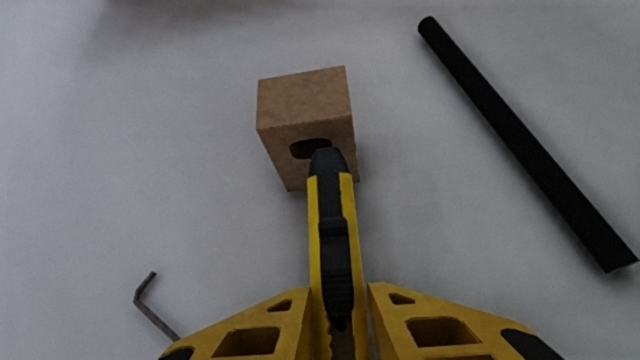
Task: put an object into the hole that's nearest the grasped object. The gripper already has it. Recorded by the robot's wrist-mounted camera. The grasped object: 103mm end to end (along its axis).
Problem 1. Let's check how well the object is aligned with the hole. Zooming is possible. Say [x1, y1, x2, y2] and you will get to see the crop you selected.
[200, 60, 500, 360]
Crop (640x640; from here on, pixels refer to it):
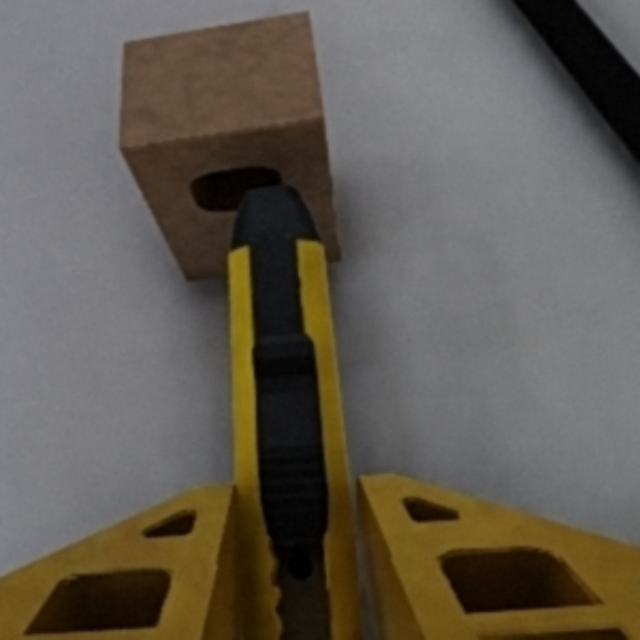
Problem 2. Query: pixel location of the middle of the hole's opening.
[237, 190]
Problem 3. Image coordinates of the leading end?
[272, 197]
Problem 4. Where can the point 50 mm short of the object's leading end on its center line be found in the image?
[297, 537]
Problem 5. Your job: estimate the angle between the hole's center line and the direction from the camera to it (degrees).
53.8°
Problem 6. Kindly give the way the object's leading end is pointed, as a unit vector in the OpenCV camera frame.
[-0.05, -0.90, 0.43]
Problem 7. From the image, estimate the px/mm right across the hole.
5.9
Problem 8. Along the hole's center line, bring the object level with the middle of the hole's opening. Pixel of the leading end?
[269, 163]
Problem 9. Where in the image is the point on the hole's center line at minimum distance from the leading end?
[239, 223]
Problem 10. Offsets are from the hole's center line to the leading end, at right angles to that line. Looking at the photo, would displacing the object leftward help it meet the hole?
Yes
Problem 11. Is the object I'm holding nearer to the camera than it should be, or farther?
It's nearer than it should be.
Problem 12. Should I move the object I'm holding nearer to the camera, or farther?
I should move it farther.
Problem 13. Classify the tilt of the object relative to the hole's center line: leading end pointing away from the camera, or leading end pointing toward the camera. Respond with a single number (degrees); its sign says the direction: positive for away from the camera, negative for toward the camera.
-5.3
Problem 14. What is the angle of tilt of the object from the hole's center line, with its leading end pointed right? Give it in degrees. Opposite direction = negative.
+0.9
